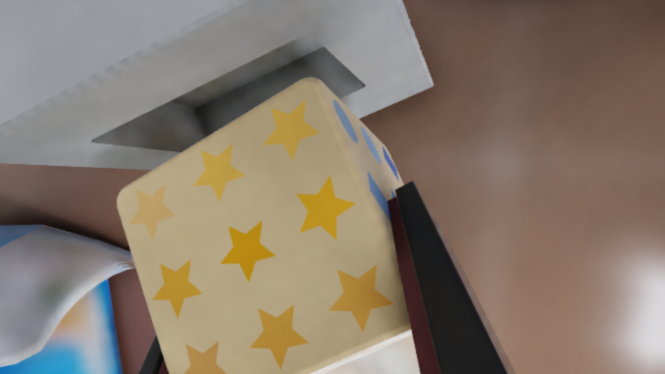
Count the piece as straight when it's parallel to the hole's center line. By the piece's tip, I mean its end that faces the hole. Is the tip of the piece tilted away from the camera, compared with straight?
Yes
